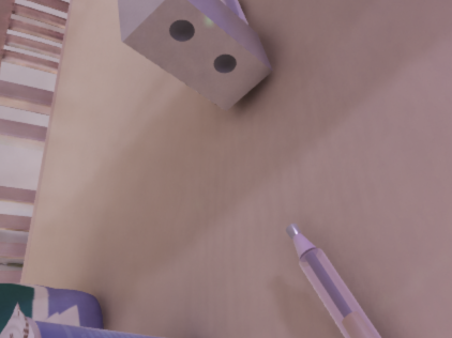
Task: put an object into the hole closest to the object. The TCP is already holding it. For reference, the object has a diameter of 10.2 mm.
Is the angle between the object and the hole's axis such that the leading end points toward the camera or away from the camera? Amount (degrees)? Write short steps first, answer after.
If it were straight, the object would be seen about 55° from end-on
It's seen about 57° from end-on
Its back end leans 57 - 55 = 2° away from the camera, so its leading end points toward the camera
=> toward, 2°

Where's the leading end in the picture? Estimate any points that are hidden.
(291, 227)

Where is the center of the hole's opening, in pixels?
(225, 63)

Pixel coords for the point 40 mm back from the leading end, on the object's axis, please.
(343, 308)

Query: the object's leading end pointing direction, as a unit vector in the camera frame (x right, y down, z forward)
[-0.53, -0.64, 0.56]

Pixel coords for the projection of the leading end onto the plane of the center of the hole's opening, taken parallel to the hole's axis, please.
(234, 61)
